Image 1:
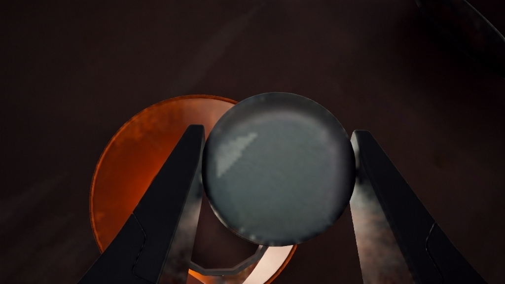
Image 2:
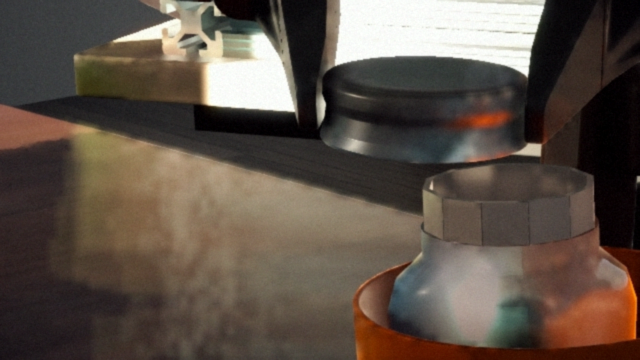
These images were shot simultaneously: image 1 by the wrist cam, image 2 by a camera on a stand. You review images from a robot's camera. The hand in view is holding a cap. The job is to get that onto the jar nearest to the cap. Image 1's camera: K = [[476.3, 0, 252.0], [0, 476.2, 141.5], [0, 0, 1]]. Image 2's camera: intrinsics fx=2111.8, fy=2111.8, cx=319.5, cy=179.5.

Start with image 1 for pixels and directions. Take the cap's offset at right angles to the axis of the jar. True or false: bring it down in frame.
True
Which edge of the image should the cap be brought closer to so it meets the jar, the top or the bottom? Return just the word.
bottom
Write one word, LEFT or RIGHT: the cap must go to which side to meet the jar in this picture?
LEFT
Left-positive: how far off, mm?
-16 mm
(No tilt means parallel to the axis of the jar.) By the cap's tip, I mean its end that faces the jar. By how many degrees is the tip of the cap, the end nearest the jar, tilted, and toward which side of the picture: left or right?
4° to the right
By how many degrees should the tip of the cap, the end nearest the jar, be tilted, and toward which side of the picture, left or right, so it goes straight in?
4° to the left
